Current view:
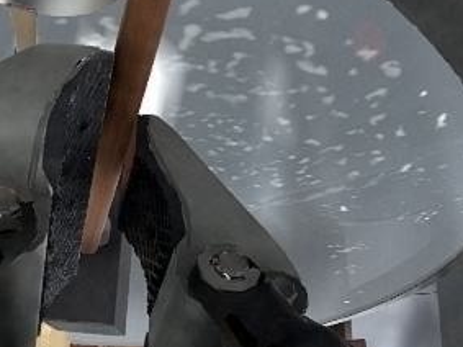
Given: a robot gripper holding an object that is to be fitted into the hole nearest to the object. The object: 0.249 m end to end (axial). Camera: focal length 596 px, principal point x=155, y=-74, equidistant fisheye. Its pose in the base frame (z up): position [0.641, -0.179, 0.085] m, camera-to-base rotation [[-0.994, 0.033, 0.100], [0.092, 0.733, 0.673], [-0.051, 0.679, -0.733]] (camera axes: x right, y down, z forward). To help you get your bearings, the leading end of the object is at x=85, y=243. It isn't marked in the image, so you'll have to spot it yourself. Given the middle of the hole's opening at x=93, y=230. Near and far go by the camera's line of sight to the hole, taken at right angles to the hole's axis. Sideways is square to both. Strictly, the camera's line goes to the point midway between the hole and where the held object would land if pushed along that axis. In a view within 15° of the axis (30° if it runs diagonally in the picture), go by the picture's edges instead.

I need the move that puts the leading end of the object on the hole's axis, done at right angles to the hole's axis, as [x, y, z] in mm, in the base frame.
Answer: [-1.3, 0.0, -5.4]
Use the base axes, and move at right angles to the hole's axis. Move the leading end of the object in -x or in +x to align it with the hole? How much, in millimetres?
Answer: -x, 1 mm
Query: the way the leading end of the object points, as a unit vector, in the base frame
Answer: [0.27, 0.96, 0.09]
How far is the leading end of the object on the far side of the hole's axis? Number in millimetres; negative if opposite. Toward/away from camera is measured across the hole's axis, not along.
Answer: -4
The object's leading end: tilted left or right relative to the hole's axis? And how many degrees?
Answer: Left, 16°
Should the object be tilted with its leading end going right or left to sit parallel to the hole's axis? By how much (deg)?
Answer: Right, 16°
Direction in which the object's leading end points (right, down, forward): [-0.18, 0.77, 0.61]
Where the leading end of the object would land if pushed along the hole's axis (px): x=87, y=246
